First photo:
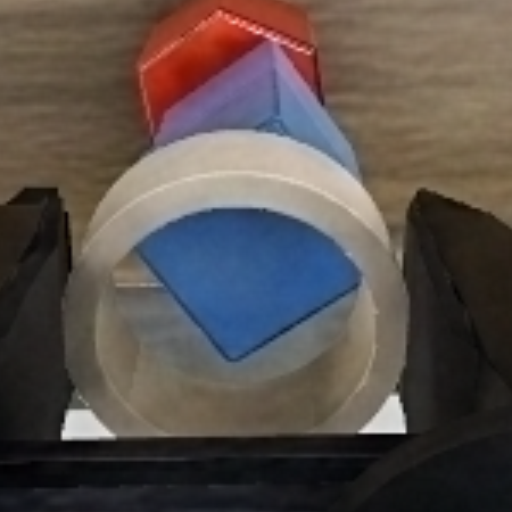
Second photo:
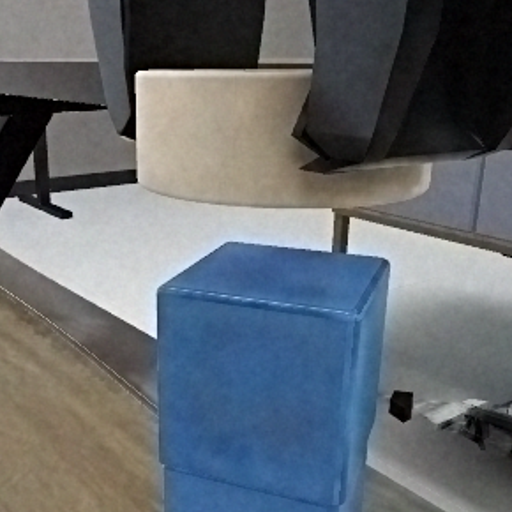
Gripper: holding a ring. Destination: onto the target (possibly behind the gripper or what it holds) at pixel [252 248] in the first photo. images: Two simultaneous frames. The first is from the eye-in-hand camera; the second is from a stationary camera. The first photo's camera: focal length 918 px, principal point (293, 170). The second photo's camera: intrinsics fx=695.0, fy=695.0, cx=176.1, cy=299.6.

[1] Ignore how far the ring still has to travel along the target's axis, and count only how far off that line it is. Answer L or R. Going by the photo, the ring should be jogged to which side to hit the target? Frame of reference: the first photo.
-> R
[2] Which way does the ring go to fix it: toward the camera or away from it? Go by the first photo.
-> Away from the camera, 2.6 mm.
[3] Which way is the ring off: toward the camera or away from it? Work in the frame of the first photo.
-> Toward the camera, 2.6 mm.
